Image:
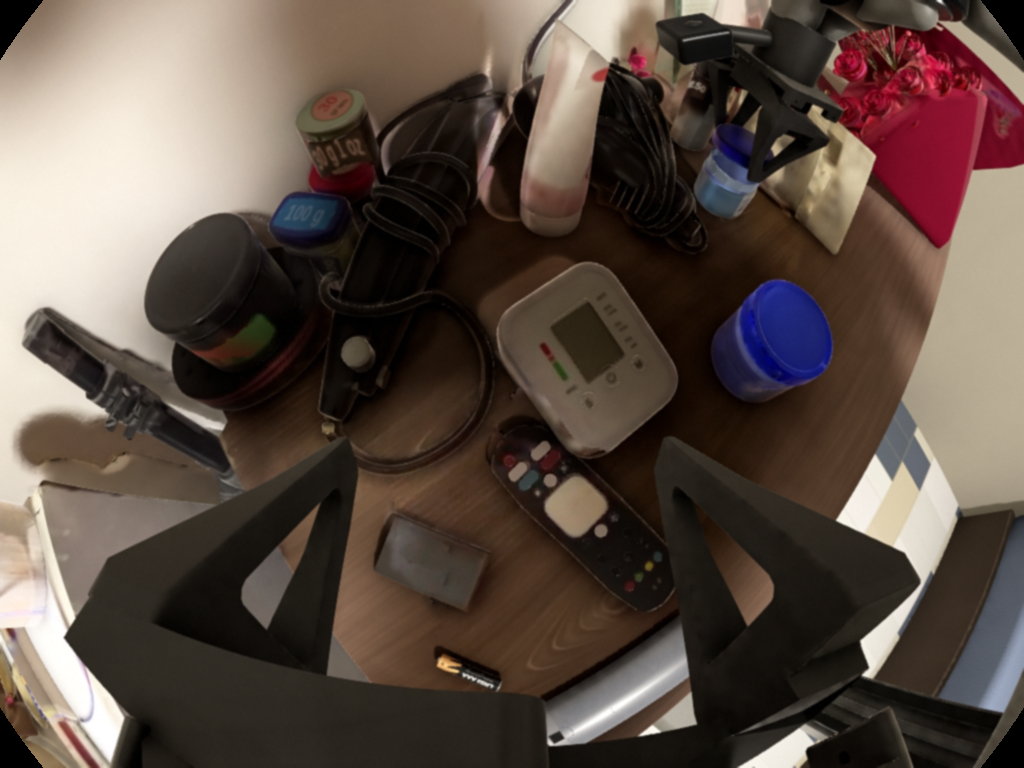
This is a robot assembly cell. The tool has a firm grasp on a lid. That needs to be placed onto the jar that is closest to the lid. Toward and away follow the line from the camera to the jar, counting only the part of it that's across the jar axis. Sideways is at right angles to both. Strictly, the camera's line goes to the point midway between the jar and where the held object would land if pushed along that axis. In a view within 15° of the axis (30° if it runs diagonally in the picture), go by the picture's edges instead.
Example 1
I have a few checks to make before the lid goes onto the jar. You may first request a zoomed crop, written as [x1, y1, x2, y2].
[680, 90, 800, 210]
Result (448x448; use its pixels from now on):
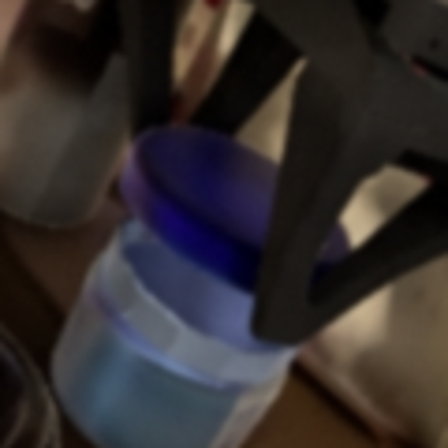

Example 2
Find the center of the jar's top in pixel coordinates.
[213, 279]

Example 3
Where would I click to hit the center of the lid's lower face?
[229, 234]

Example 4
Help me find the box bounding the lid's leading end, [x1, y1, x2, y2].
[120, 166, 335, 310]

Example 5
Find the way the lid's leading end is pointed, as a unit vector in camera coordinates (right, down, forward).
[-0.01, 0.42, 0.91]

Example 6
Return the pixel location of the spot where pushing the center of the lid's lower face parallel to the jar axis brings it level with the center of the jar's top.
[203, 279]

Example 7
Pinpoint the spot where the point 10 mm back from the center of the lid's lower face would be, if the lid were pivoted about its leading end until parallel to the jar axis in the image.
[245, 205]

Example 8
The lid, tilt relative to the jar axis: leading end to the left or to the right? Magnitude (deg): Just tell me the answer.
Right, 4 degrees

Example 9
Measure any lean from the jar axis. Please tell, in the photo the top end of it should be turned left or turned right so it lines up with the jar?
right

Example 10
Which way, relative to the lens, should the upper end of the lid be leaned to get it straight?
Toward the lens

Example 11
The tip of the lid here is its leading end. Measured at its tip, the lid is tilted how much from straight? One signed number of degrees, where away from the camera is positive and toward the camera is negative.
-5°

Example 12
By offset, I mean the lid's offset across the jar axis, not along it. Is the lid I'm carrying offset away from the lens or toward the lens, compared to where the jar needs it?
It's offset toward the lens.

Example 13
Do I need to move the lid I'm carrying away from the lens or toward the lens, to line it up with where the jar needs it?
I need to move it away from the lens.

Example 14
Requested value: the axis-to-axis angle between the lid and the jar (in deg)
7 degrees
